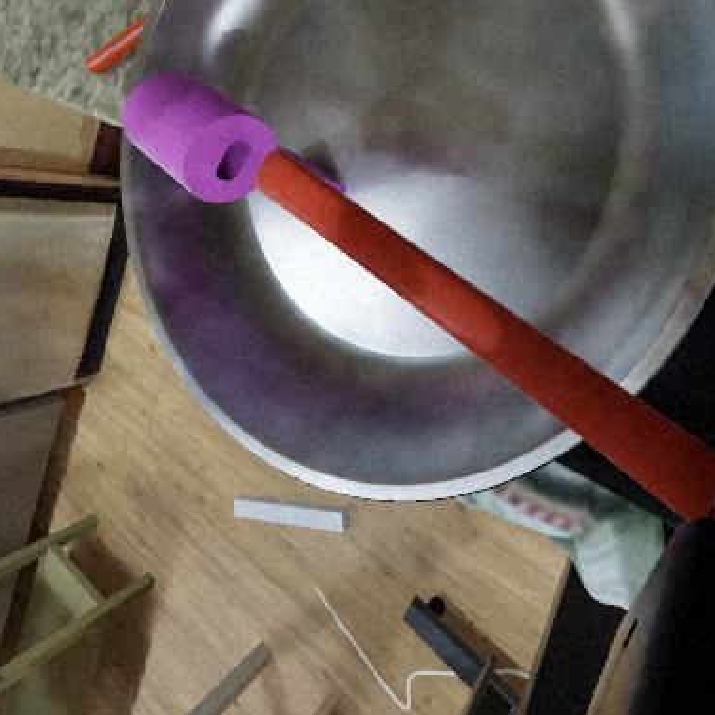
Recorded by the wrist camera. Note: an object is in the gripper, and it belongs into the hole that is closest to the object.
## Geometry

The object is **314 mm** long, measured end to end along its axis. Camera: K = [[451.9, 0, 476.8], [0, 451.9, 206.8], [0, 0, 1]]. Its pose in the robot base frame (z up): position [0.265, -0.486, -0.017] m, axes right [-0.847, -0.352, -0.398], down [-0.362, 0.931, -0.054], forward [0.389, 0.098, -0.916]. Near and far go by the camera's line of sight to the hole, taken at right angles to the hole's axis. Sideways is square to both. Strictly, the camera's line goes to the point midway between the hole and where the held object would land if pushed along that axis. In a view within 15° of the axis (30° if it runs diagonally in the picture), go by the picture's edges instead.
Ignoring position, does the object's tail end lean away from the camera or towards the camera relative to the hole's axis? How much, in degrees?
towards, 10°
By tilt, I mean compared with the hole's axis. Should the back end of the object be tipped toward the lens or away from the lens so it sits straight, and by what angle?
Away from the lens, 10°
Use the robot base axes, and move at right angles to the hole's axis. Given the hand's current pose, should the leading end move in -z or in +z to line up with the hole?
-z
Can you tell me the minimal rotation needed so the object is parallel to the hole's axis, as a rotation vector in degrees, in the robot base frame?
[-1, -9, -3]
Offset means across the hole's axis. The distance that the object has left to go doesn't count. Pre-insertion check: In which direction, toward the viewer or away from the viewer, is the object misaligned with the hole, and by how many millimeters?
Toward the viewer, 6.4 mm
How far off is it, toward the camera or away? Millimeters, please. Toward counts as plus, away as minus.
+6.4 mm
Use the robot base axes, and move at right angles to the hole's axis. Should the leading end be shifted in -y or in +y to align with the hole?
+y
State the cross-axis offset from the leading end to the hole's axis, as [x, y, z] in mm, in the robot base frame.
[0.9, 7.1, -3.9]
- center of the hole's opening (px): (234, 160)
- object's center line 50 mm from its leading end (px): (345, 224)
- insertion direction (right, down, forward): [-0.79, -0.48, 0.37]
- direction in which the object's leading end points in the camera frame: [-0.75, -0.41, 0.52]
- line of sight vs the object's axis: 35°
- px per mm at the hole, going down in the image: 2.6
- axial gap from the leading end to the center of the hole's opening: 21.2 mm
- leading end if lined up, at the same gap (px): (266, 184)
